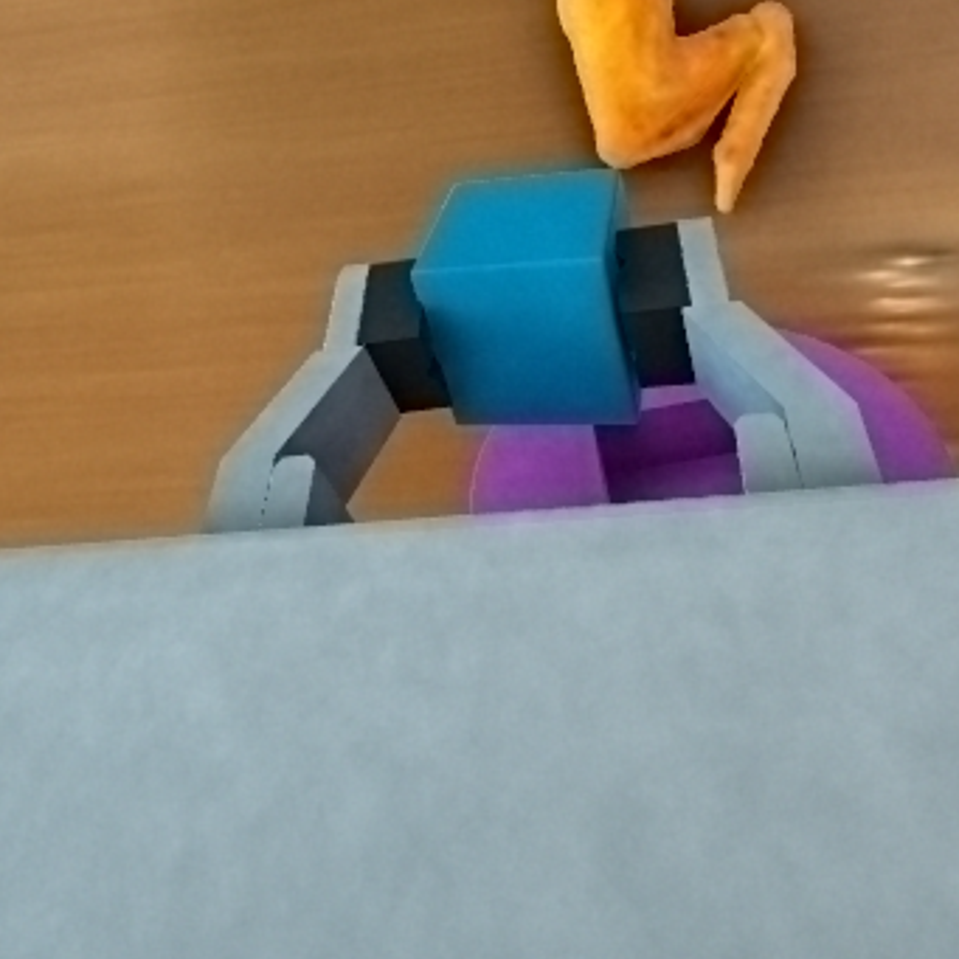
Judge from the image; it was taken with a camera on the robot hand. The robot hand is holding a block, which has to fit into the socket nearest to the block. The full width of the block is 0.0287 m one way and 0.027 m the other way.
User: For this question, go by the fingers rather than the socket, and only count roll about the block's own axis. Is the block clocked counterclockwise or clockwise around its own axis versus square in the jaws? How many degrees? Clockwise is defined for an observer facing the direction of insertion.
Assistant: clockwise, 7°
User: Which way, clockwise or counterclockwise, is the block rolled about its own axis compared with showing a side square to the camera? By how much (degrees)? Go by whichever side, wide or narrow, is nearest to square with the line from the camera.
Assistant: clockwise, 17°
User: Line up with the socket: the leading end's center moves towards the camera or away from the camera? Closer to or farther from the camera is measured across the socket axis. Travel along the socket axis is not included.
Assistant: away
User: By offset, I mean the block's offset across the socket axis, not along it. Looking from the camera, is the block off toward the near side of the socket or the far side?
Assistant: Near side
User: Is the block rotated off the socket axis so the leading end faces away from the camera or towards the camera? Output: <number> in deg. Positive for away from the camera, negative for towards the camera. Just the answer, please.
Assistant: -1
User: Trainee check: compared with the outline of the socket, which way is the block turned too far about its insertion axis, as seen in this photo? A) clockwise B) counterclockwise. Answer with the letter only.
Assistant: A
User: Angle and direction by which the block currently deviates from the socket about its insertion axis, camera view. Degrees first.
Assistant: 13° clockwise
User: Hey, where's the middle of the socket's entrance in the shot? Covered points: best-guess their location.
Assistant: [694, 465]
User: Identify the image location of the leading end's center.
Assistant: [557, 367]
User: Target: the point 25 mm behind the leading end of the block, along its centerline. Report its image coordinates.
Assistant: [524, 236]
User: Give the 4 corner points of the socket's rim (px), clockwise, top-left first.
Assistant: [591, 418], [763, 388], [822, 522], [614, 555]
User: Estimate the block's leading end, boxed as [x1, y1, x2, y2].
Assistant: [454, 312, 650, 428]
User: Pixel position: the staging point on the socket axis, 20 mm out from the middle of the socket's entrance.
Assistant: [676, 372]
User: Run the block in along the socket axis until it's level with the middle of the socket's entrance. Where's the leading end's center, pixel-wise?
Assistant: [588, 492]
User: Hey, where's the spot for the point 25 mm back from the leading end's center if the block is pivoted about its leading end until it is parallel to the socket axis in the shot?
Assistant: [524, 237]
